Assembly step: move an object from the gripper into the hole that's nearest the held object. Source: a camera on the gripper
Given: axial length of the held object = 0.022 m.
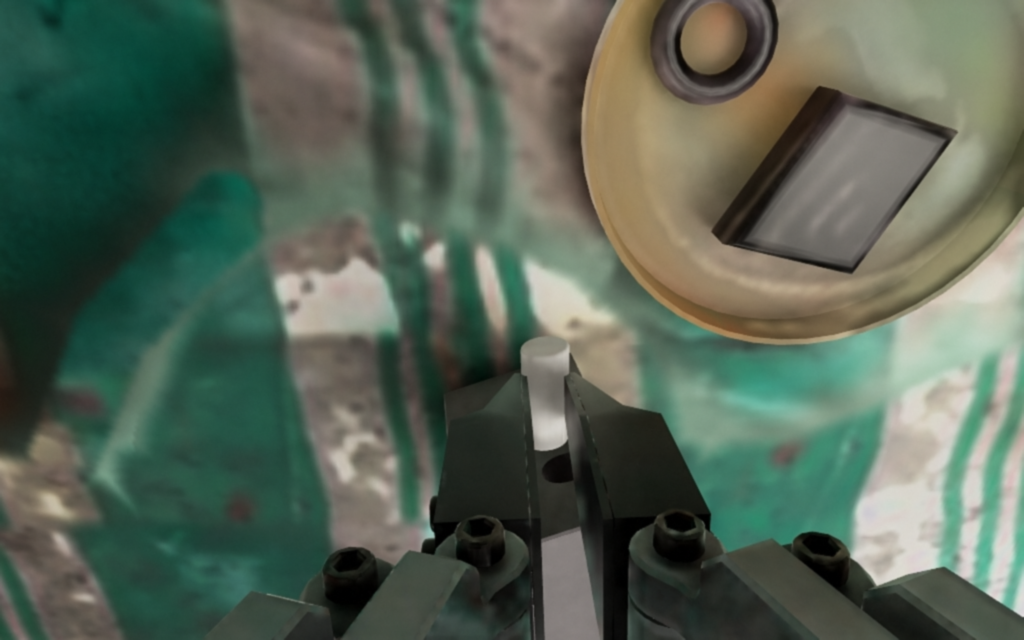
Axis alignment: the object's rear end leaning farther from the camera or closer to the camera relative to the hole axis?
Closer
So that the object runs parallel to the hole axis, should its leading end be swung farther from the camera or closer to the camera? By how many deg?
2° closer
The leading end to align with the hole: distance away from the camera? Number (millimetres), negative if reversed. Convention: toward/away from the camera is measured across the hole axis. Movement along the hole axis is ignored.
2.3
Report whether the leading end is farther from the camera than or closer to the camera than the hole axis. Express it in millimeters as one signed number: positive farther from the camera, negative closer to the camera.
-2.3
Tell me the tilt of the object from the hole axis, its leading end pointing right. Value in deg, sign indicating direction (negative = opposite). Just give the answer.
-11
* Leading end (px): (545,439)
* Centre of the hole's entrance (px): (567,466)
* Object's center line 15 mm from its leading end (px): (541,377)
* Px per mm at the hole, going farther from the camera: 2.9
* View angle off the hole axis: 53°
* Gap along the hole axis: 10.2 mm
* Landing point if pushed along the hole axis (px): (558,476)
